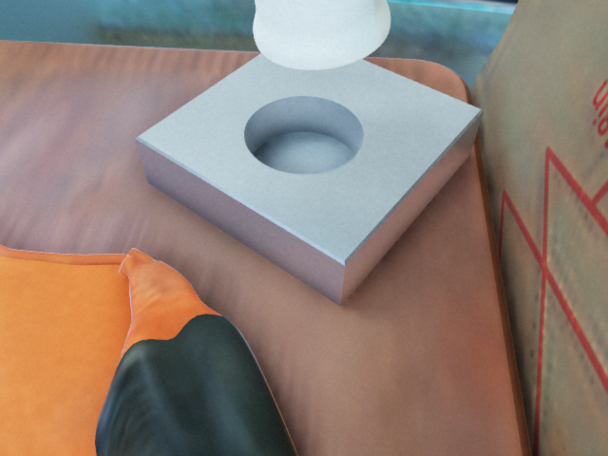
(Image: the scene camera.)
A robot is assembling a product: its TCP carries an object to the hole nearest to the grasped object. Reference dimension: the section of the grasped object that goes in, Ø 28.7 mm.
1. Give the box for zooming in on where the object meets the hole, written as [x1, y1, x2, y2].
[180, 0, 450, 270]
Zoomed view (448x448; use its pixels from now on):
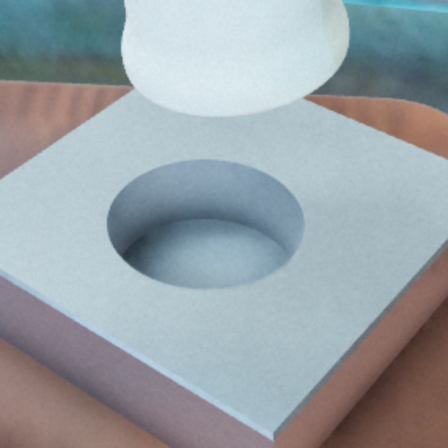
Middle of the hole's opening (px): (205, 219)
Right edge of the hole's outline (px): (304, 221)
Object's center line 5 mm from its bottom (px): (232, 15)
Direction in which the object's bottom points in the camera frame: [0.12, 0.62, 0.78]
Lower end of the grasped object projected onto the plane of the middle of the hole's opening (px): (229, 218)
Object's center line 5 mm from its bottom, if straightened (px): (237, 14)
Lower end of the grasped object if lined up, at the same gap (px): (207, 53)
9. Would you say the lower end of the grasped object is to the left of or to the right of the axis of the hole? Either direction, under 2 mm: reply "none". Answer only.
Right
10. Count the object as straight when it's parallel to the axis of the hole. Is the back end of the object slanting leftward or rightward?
It slants leftward.
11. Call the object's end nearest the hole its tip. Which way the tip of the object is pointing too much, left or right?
It points too much to the right.
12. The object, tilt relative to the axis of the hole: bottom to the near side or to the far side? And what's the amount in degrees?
Far side, 2°
